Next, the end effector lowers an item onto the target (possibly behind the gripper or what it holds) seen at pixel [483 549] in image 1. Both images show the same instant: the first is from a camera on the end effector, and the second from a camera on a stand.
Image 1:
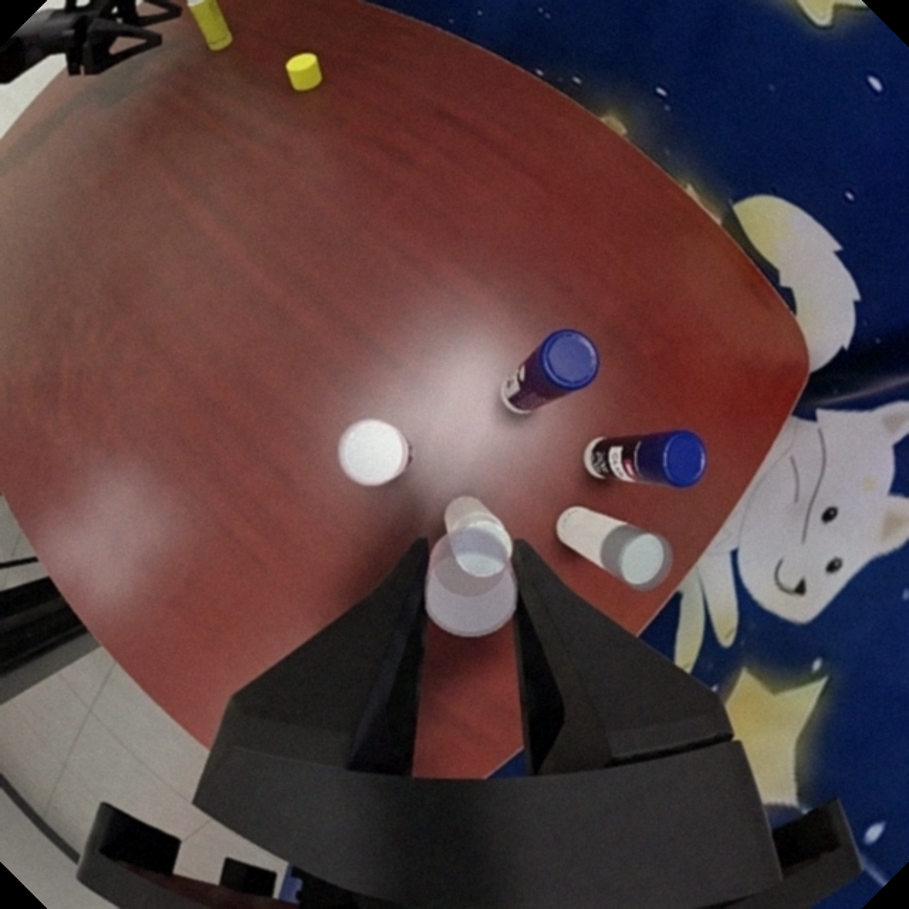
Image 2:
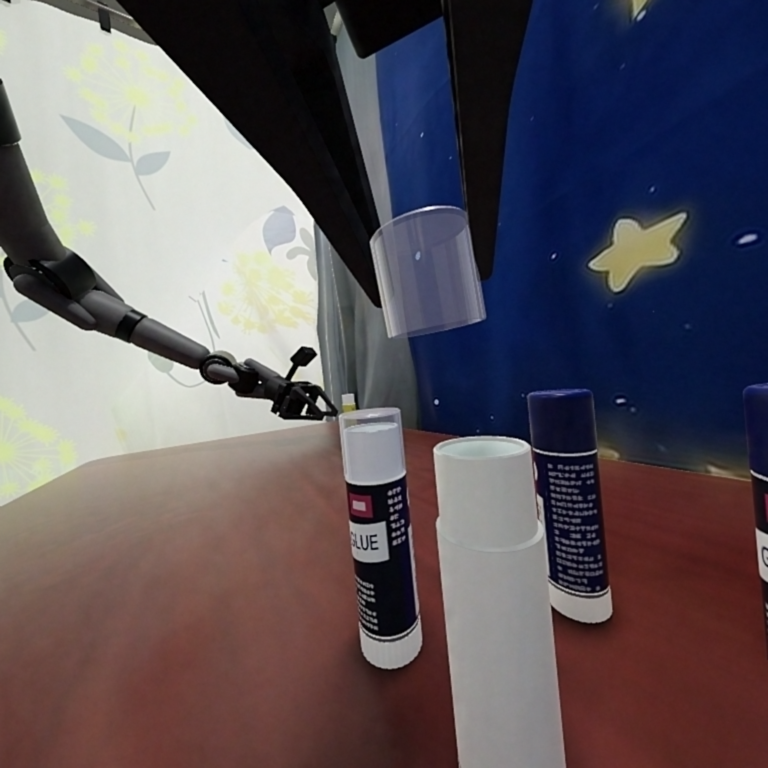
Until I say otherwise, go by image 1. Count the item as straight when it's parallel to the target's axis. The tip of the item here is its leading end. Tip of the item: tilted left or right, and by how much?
Right by 4°

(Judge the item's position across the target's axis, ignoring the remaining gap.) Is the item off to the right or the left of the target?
It's off to the left.

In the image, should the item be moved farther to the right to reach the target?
Yes

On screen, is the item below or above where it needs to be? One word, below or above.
above

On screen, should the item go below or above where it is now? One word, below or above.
below

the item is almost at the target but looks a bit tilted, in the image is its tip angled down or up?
its tip is angled up.

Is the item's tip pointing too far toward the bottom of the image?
No
